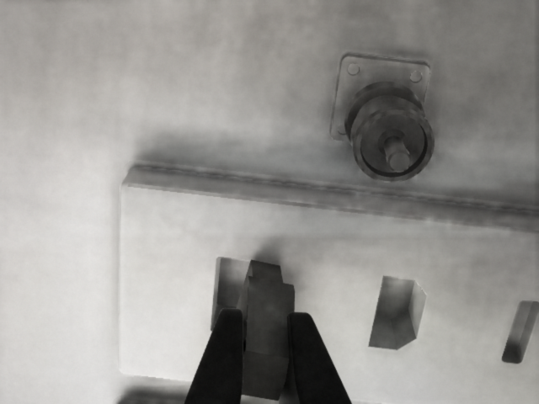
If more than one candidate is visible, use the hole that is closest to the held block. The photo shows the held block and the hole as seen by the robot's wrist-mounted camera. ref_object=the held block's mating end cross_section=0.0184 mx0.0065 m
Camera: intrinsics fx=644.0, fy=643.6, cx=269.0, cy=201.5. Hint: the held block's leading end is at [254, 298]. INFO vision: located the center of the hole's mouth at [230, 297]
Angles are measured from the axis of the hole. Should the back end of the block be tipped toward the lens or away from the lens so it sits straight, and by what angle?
Away from the lens, 2°
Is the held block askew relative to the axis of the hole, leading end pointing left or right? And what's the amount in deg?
left, 7°
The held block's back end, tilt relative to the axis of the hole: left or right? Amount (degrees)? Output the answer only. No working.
right, 7°
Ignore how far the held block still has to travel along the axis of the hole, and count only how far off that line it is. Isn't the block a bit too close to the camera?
Yes
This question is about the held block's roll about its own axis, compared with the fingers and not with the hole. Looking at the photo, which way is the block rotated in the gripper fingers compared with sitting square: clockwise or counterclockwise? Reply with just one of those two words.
clockwise
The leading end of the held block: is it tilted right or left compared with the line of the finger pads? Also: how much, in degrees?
0°
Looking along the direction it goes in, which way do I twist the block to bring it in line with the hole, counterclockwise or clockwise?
Twist it 10° counterclockwise.
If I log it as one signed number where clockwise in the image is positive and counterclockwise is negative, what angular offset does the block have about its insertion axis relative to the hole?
10°
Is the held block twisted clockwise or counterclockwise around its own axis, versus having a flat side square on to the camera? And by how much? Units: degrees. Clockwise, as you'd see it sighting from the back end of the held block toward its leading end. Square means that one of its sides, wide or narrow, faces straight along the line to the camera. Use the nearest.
clockwise, 20°
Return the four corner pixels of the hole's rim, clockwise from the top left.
[216, 256], [252, 260], [243, 335], [210, 331]
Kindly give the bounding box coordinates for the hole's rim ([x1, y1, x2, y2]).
[210, 256, 252, 335]
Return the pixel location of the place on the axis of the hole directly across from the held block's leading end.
[230, 299]
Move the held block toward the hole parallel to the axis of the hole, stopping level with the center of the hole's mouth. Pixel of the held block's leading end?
[254, 296]
